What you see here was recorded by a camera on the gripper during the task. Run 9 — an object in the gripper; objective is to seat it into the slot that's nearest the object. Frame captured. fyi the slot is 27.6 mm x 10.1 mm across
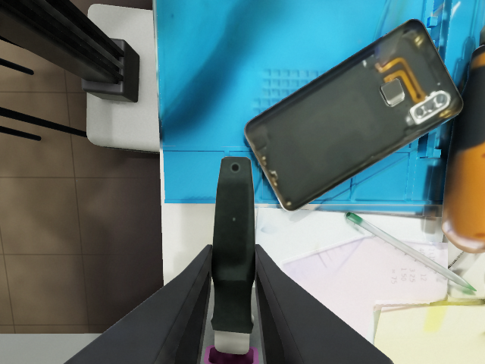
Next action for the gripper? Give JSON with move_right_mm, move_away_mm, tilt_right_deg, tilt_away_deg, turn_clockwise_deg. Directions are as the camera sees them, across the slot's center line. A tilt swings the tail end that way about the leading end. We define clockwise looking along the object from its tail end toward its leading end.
{"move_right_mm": 0.1, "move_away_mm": 0.4, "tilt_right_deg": 1, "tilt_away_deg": -1, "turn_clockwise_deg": -5}

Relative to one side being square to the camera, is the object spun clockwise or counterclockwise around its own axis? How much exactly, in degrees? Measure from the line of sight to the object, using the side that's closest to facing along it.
Clockwise, 6 degrees

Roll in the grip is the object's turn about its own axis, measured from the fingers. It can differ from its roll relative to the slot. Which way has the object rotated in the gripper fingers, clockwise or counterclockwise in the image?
Clockwise

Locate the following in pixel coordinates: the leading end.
x=231, y=353

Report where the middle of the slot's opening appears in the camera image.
x=231, y=355

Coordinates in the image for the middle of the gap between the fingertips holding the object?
x=233, y=252

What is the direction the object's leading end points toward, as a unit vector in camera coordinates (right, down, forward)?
[-0.03, 0.99, 0.10]

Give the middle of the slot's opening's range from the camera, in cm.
15.7 cm

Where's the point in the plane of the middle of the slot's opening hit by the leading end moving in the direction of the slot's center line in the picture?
x=231, y=355
